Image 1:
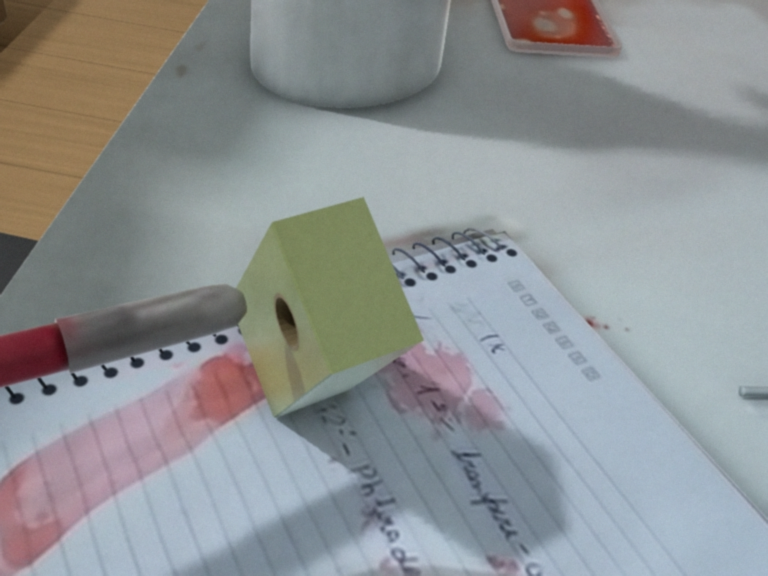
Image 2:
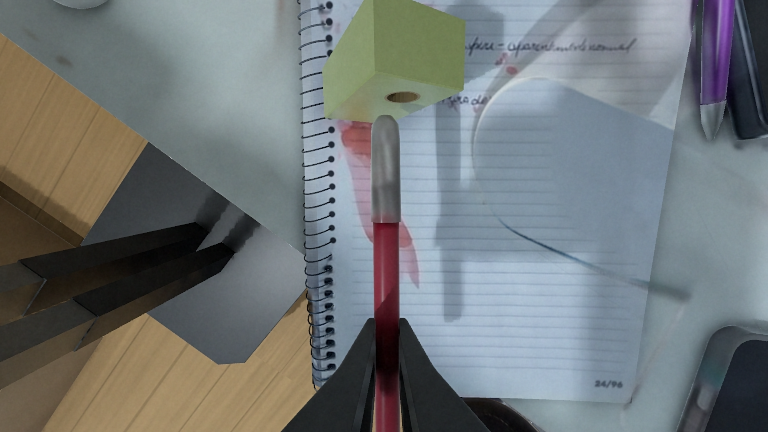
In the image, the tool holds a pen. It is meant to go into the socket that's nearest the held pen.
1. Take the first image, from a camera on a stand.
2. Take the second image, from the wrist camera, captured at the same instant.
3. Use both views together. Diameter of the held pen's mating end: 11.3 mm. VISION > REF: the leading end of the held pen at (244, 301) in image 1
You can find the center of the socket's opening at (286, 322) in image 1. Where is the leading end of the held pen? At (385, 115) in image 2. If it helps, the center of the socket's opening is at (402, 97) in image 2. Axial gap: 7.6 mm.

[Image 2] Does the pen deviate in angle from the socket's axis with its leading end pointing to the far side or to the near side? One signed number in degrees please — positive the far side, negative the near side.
+5
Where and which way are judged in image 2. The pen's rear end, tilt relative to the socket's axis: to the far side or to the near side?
Near side
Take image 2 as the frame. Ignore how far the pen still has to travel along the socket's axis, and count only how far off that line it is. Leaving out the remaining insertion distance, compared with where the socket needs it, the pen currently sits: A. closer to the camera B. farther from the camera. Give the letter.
A
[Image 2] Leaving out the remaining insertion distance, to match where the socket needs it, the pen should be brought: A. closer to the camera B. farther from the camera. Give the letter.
B
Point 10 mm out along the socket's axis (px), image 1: (246, 335)
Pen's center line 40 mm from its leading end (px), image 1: (65, 345)
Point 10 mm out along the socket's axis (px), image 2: (402, 124)
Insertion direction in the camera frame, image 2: [-0.02, -0.99, -0.14]
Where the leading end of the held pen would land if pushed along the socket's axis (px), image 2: (384, 94)
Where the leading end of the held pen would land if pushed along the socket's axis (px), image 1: (274, 292)
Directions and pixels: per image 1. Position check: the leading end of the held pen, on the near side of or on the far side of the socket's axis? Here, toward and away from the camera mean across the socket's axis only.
Far side
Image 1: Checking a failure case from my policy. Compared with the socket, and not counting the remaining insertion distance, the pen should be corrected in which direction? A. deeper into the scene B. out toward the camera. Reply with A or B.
B
